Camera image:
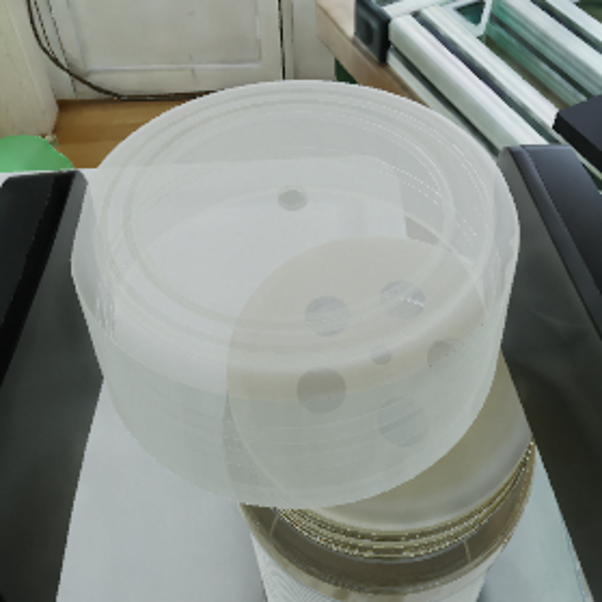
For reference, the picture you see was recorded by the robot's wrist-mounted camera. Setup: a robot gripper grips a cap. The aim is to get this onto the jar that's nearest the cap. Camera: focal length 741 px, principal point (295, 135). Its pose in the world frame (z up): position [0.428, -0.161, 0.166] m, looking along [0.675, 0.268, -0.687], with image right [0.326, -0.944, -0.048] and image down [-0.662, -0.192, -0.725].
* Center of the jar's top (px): (380, 353)
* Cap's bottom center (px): (298, 315)
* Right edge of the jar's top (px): (540, 355)
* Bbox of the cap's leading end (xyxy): [102, 187, 496, 508]
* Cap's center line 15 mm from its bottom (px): (293, 218)
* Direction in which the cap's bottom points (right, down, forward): [0.03, 0.80, 0.60]
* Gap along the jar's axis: 12.6 mm
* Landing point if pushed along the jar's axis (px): (303, 371)

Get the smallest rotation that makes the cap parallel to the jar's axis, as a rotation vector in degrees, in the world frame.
[1, -6, 0]

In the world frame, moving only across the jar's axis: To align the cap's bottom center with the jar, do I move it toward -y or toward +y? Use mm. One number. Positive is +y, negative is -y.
-8.6

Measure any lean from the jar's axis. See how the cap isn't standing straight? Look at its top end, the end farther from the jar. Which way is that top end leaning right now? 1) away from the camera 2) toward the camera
1

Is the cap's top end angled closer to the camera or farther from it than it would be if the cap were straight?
It's angled farther from the camera.

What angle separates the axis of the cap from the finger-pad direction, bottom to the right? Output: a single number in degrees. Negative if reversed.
0.0

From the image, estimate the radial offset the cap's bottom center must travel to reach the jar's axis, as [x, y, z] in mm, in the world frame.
[5.3, -8.6, 0.0]

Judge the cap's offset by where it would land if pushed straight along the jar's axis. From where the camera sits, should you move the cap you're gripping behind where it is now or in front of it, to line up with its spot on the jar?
Behind

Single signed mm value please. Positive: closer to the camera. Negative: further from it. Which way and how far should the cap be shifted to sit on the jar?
-2.5
